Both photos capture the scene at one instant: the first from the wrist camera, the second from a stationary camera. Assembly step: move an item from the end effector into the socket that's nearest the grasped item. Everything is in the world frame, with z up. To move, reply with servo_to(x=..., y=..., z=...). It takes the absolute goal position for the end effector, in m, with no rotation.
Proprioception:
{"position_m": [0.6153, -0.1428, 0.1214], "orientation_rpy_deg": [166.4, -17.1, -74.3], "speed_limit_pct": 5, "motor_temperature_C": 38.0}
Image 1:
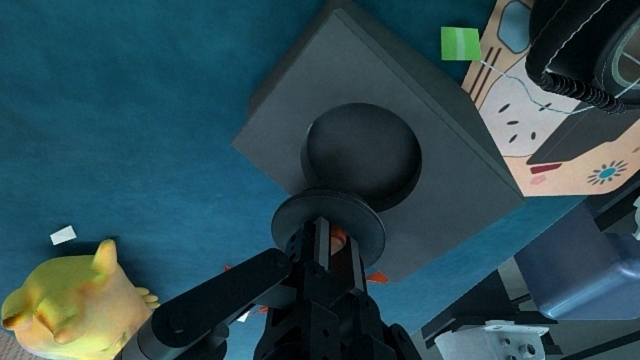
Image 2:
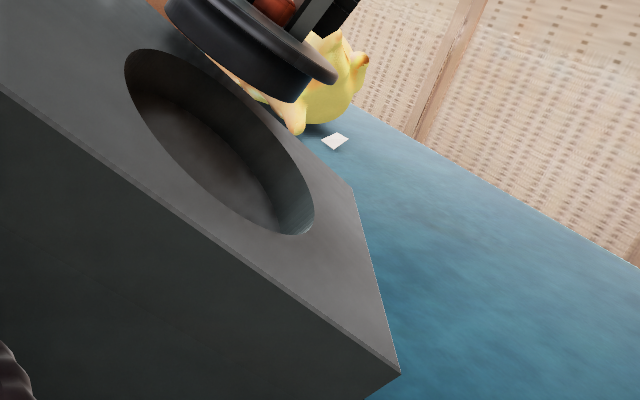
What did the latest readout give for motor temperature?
38.0 C
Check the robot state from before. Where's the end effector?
[0.6153, -0.1428, 0.1214]
